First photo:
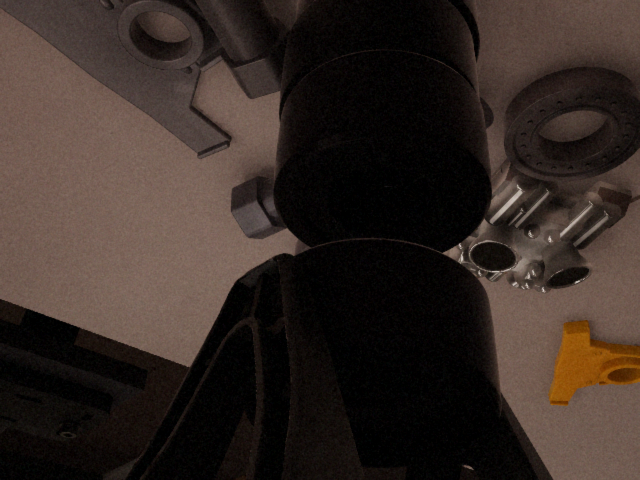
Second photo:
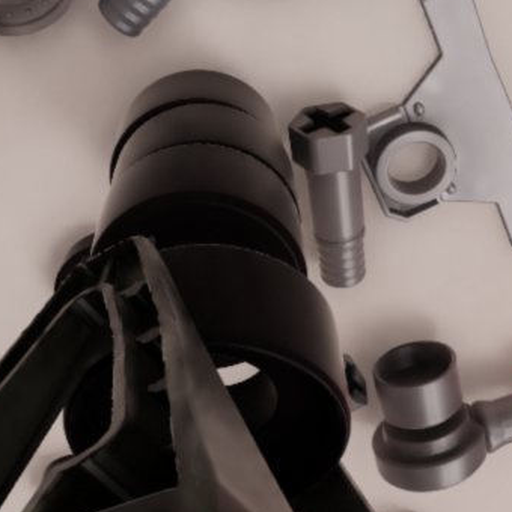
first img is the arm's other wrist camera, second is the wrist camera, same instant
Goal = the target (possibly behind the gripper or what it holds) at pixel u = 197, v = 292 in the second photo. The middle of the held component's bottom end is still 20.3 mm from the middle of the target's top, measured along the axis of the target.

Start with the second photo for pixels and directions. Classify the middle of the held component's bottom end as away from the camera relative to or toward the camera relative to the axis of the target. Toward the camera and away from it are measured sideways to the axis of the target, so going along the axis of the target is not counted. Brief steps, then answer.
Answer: The second photo: leading end at (209, 338), target at (197, 292)
The first photo: leading end at (371, 307), target at (381, 209)
Let g be the gap along the axis, d the offset away from the second photo's camera, and s the offset to the right in the second photo
s ≈ 2.4 mm
In the second photo it looks 8.1 mm out along the axis: 0.59 g + 0.81 d - 0.01 s = 8.1
In the first photo it looks 19.1 mm out along the axis: 0.79 g - 0.61 d + 0.08 s = 19.1
Solving: g = 20.3 mm, d = -4.7 mm
=> Toward
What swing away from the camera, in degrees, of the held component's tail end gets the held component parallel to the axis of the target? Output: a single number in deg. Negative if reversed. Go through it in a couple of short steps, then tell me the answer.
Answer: Leading end at (209, 338)
10 mm back along its center line: (208, 379)
If it were straight, that would be at (208, 376)
The difference has a component of 3.7 px away from the camera
At about 4.38 px/mm, that's 3.7 / 4.38 = 0.8 mm
Its tail end leans asin(0.8 / 10) = 5° that way, so its leading end points toward the camera
=> -5
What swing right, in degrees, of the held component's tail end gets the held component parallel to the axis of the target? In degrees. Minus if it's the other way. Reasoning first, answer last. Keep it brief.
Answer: Leading end at (209, 338)
10 mm back along its center line: (208, 379)
If it were straight, that would be at (208, 376)
The difference has a component of 0.5 px left
At about 6.04 px/mm, that's 0.5 / 6.04 = 0.1 mm
Its tail end leans asin(0.1 / 10) = 1° that way, so its leading end points right
=> 1
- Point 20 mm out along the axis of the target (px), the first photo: (380, 292)
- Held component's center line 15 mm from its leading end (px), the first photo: (370, 375)
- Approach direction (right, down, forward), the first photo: [0.05, -0.82, 0.58]
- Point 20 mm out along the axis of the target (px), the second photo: (194, 357)
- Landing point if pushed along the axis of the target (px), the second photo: (210, 273)
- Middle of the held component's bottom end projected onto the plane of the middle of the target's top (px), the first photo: (372, 223)
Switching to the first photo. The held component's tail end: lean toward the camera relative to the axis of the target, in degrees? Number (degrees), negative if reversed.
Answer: 5
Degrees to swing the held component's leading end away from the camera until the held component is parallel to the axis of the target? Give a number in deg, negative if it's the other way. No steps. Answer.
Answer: -5
